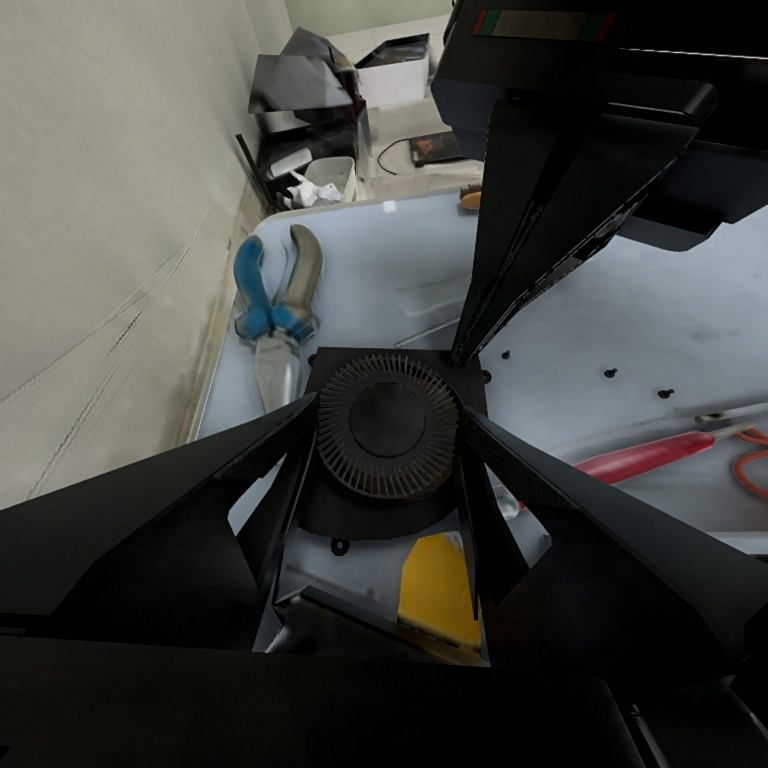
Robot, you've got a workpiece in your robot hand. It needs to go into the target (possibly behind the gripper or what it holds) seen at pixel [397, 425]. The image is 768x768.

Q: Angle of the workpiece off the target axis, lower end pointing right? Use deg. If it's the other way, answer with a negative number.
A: -8.2

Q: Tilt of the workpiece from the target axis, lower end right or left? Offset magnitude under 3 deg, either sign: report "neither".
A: Left
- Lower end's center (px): (386, 420)
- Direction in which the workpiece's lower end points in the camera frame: [-0.05, 0.38, 0.92]
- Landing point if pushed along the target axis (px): (388, 425)
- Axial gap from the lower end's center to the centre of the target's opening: 8 mm
